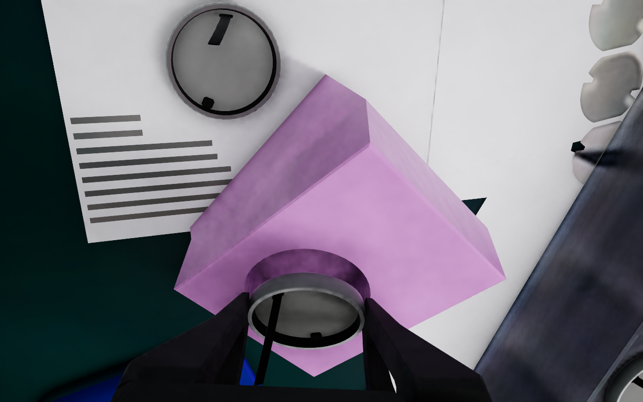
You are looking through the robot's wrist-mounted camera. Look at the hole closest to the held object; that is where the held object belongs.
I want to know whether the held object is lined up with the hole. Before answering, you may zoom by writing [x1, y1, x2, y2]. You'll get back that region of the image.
[190, 152, 440, 402]
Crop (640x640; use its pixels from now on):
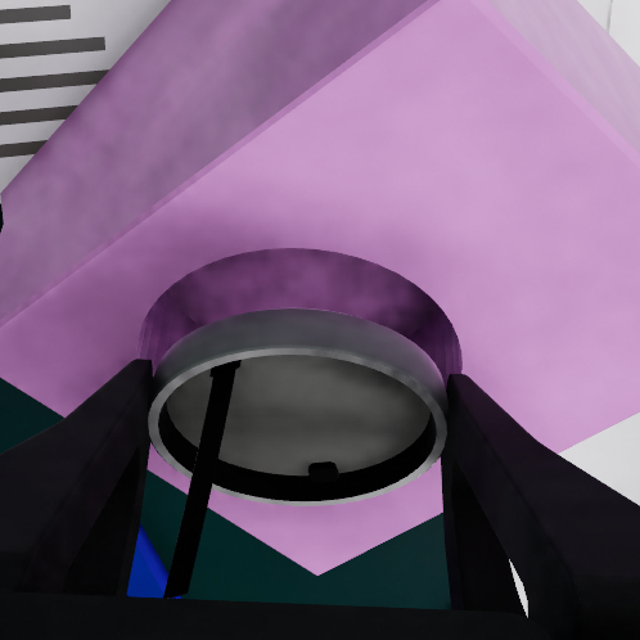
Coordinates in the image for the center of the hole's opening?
(299, 366)
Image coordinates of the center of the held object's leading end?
(299, 385)
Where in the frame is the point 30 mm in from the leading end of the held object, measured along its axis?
(291, 561)
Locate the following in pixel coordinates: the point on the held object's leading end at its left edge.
(158, 378)
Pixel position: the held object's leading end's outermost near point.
(305, 300)
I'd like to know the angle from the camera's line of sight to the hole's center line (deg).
48.9°
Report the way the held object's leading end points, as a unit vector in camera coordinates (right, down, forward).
[0.02, -0.71, 0.70]
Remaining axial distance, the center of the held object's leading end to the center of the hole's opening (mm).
3.7 mm
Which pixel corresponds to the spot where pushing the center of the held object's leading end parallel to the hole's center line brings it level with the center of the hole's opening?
(300, 367)
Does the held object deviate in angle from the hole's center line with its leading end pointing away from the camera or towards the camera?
towards
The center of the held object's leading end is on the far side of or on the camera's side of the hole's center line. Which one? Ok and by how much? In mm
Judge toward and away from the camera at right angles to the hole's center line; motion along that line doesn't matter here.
far side, 0.3 mm
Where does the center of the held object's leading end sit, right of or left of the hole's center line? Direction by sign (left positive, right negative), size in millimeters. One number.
-0.3
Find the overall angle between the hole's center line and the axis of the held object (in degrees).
7.6°
